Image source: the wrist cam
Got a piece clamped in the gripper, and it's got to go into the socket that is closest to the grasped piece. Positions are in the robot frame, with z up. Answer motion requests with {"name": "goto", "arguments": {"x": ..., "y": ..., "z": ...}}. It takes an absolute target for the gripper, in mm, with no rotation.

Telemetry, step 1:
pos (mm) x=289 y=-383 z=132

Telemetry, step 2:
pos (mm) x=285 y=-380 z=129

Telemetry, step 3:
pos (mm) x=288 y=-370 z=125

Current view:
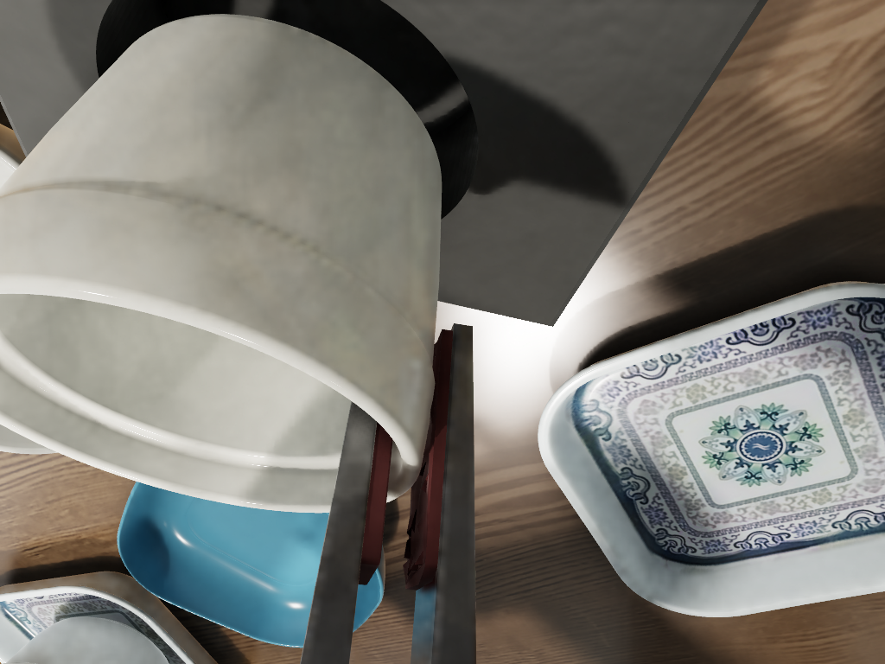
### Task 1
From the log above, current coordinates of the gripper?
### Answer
x=288 y=-370 z=125
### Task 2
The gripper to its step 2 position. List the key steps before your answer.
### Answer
Now at x=288 y=-370 z=125
Move by x=-3 y=-10 z=4
x: 288 - 3 = 285
y: -370 - 10 = -380
z: 125 + 4 = 129
=> {"name": "goto", "arguments": {"x": 285, "y": -380, "z": 129}}
